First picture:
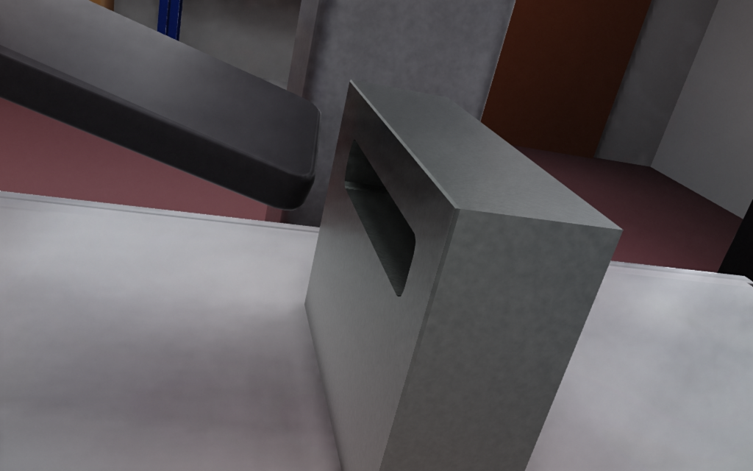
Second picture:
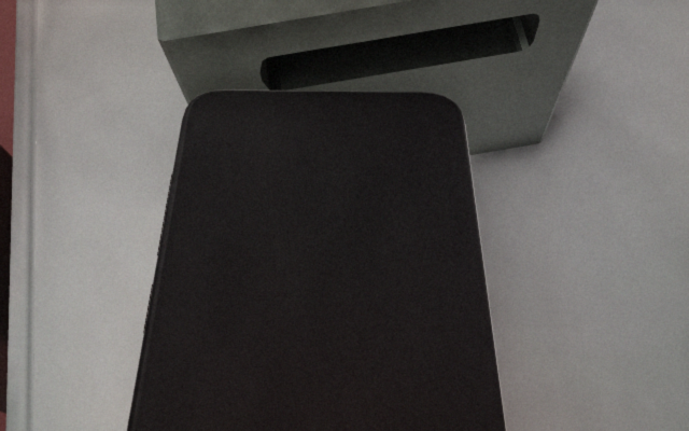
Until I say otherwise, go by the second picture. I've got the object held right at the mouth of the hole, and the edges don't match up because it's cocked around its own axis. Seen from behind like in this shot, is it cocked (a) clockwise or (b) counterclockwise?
a

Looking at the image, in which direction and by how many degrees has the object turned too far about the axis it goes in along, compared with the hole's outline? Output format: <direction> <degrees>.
clockwise 5

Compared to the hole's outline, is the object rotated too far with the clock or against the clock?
with

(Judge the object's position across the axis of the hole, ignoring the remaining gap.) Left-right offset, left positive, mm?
23 mm

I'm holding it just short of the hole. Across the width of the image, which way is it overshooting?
To the left.

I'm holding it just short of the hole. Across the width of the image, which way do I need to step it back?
To the right.

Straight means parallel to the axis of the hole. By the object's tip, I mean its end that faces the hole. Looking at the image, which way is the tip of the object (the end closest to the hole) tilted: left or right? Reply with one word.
right

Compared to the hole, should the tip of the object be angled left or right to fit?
Left.

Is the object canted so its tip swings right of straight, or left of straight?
Right

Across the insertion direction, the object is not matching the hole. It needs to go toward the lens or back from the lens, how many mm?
Back from the lens, 7 mm.

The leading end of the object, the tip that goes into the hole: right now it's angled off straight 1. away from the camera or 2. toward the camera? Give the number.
1

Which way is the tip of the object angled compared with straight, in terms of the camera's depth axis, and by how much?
Away from the camera, 14°
